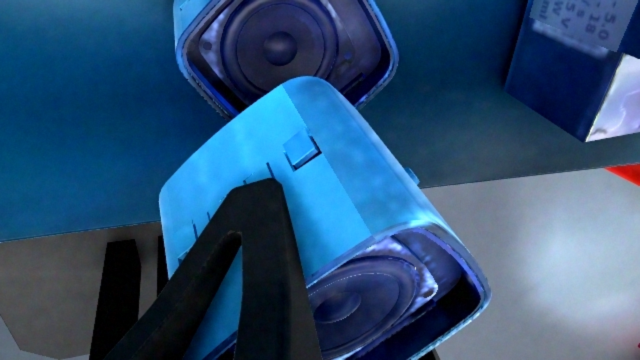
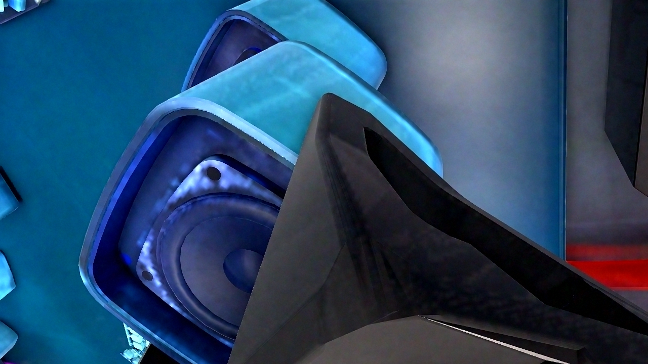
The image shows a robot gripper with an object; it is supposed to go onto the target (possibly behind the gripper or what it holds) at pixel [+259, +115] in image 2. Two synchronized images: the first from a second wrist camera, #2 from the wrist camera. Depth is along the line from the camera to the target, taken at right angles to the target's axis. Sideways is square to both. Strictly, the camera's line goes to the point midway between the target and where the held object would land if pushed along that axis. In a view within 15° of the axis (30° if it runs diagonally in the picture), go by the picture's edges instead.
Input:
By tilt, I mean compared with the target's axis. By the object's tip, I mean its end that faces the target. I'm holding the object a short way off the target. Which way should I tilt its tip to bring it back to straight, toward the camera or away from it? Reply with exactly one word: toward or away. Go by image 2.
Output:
toward
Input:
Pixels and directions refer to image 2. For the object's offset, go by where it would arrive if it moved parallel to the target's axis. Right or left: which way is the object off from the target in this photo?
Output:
It's off to the right.
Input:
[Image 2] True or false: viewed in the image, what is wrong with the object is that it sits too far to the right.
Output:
True
